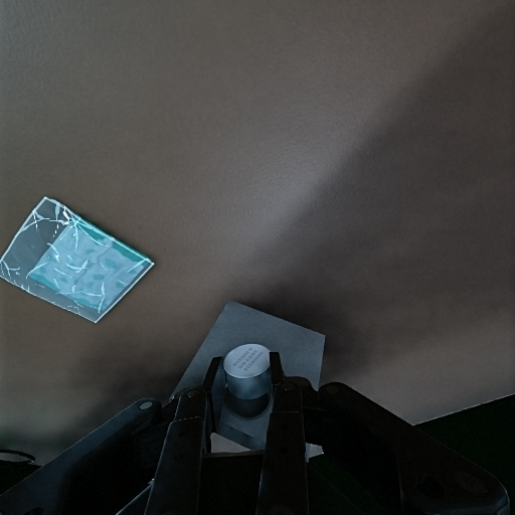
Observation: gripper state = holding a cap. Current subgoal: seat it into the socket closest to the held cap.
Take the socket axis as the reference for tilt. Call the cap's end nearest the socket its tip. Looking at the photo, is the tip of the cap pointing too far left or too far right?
It's pointing too far right.

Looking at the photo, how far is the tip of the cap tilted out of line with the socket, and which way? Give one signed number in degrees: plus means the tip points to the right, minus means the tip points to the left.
20°

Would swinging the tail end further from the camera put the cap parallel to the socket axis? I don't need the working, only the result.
no

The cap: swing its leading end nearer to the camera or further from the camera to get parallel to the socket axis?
further

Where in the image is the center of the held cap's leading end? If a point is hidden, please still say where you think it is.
(251, 379)

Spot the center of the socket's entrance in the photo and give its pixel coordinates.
(247, 391)

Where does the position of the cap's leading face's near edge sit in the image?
(242, 398)

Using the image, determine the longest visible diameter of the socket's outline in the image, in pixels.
48 px

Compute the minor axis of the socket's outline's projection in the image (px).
45 px

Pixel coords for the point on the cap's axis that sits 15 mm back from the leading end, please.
(247, 359)

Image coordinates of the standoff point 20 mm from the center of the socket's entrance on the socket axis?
(252, 377)

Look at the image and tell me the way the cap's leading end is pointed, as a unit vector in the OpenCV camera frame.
[0.12, 0.95, 0.29]

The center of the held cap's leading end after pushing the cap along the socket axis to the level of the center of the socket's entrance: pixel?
(247, 391)

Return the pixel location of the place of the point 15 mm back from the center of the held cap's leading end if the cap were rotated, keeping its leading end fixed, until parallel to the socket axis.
(254, 367)
